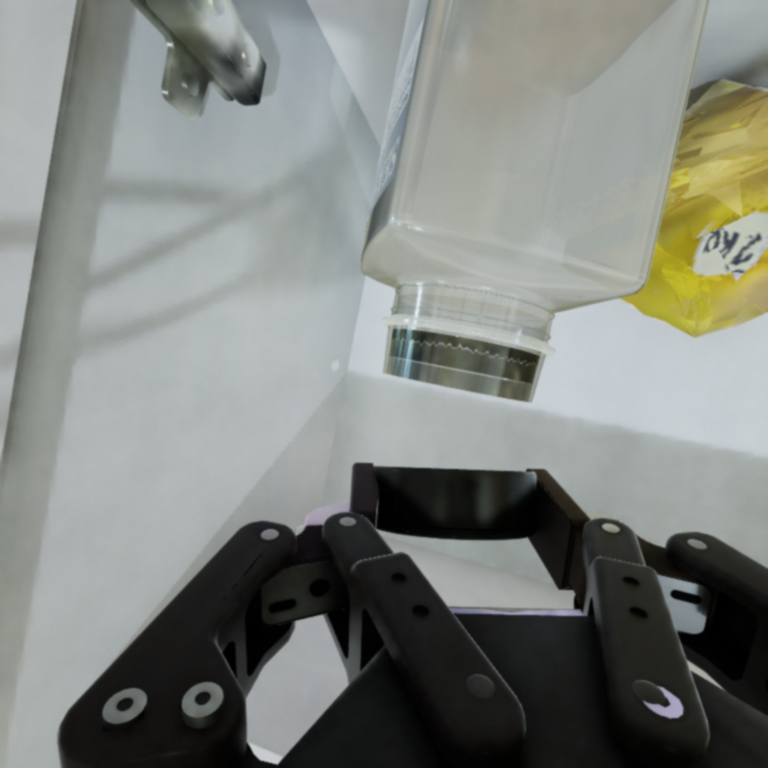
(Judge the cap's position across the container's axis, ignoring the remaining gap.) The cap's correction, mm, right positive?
-3.9 mm

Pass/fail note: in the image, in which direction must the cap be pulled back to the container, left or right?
Left

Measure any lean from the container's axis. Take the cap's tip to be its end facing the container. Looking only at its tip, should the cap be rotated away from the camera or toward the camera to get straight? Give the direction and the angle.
Toward the camera, 11°

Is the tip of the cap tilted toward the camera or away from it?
away

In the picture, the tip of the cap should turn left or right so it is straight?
right
